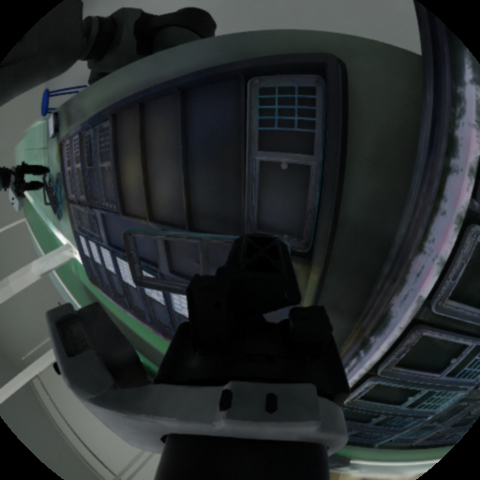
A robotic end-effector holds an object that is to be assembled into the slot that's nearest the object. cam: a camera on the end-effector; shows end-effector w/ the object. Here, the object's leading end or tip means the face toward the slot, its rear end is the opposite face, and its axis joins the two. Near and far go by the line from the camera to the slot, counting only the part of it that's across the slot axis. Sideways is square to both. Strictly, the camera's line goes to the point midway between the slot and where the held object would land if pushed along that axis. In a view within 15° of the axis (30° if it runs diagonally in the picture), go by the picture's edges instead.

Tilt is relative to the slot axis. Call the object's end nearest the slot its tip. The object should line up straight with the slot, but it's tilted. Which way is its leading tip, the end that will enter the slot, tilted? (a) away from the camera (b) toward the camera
a

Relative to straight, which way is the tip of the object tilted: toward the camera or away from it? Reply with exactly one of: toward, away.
away

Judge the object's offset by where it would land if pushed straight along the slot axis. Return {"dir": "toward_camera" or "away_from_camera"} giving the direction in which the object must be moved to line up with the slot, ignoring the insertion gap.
{"dir": "away_from_camera"}

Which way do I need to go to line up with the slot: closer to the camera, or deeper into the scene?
Deeper into the scene.

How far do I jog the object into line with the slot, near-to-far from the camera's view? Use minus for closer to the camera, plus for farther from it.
+29.7 mm

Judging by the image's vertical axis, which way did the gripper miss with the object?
Up

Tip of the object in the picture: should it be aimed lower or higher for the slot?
lower
